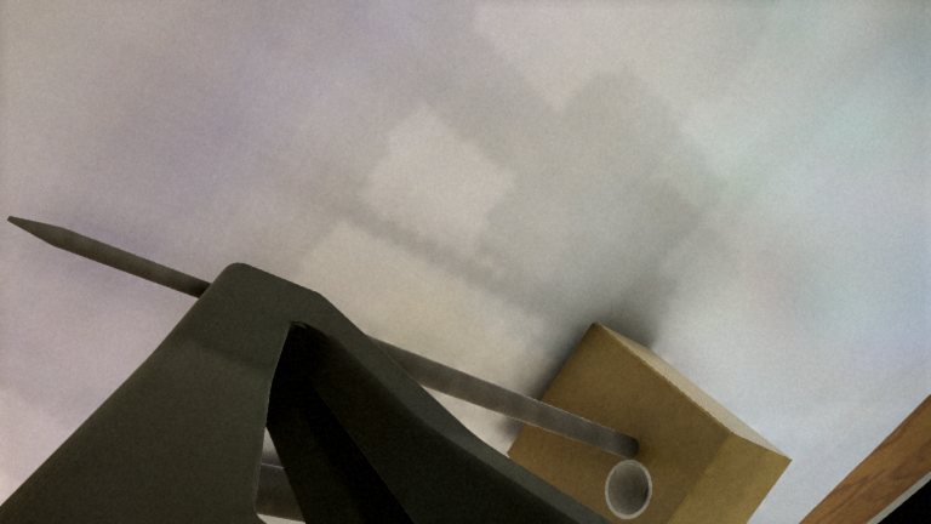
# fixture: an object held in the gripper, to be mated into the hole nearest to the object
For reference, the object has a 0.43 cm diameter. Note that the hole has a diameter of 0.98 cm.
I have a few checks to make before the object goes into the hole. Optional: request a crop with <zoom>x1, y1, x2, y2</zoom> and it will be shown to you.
<zoom>500, 294, 730, 524</zoom>
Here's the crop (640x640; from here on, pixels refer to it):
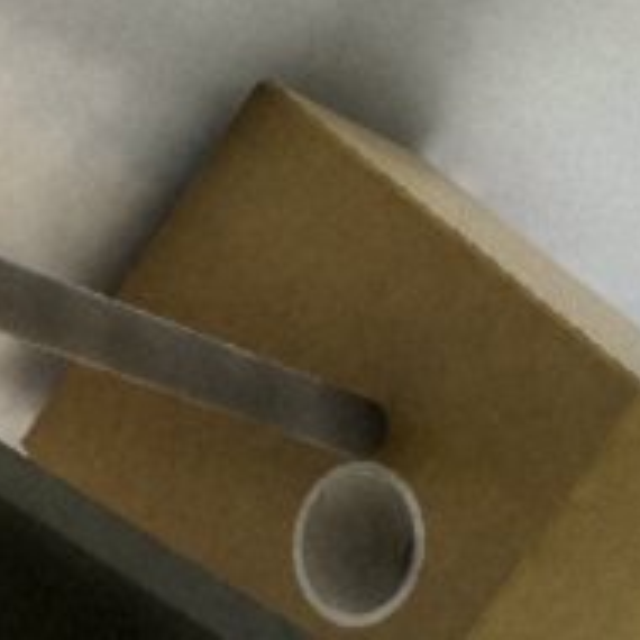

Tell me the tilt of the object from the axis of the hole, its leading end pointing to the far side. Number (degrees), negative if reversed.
1

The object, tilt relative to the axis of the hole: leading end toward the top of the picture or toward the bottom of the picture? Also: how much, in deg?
0 degrees

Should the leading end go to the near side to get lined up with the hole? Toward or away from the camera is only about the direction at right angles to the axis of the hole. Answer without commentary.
yes

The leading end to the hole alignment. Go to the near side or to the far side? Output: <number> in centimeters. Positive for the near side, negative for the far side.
0.18
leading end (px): (362, 428)
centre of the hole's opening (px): (356, 542)
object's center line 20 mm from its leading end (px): (179, 361)
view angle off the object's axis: 38 degrees
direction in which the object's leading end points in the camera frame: [0.74, 0.38, 0.55]
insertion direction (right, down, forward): [0.75, 0.38, 0.54]
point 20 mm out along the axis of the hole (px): (166, 481)
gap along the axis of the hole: 0.05 cm
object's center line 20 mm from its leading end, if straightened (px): (176, 359)
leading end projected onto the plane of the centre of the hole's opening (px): (366, 430)
